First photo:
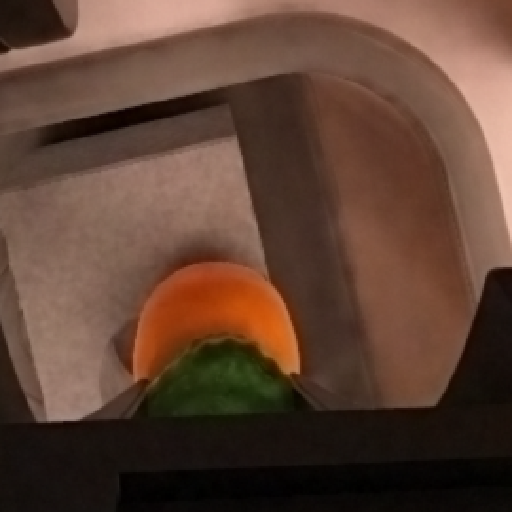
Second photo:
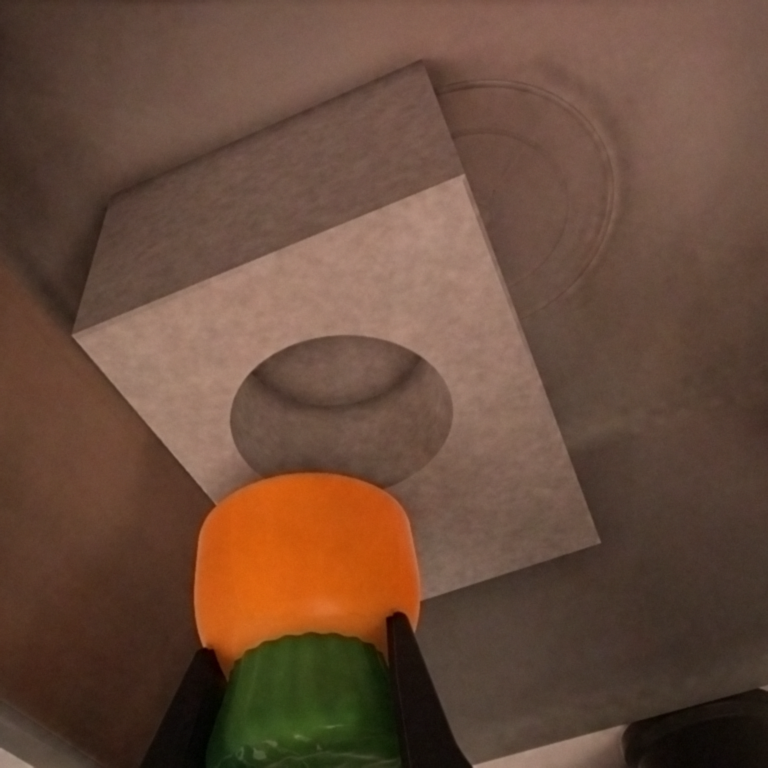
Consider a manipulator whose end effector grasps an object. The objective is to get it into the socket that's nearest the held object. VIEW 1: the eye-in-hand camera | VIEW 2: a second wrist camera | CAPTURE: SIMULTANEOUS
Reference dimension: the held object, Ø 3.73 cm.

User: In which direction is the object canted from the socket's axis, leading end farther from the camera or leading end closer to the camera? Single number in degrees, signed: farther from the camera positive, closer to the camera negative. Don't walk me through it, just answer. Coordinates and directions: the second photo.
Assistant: -4
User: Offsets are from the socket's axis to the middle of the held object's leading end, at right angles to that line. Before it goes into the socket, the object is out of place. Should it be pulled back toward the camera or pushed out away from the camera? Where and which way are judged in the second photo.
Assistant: Pulled back
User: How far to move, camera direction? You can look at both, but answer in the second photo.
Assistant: 17.4 mm toward the camera.
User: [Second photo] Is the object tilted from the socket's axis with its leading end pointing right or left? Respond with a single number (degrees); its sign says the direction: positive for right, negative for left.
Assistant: -1
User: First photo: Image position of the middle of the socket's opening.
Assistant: (173, 379)
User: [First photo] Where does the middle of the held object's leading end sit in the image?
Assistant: (215, 337)
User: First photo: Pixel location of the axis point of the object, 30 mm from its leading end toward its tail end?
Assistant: (217, 404)
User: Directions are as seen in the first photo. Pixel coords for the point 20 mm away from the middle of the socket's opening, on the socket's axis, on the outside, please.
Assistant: (170, 429)
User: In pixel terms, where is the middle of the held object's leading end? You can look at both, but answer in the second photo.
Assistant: (305, 537)
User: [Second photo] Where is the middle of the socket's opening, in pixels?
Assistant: (342, 422)
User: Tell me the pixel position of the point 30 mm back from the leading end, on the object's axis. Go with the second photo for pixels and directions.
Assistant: (316, 702)
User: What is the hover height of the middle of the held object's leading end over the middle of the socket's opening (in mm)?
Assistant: 10.1 mm
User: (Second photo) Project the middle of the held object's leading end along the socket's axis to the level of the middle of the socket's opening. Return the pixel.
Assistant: (303, 493)
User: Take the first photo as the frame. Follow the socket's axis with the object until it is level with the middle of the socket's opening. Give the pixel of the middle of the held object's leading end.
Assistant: (214, 316)
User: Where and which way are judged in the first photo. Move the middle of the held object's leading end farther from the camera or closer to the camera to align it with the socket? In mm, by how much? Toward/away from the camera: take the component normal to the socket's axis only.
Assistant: Farther, 16.2 mm
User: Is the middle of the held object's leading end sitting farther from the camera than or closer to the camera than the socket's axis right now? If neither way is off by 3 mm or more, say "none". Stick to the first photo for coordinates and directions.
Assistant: Closer
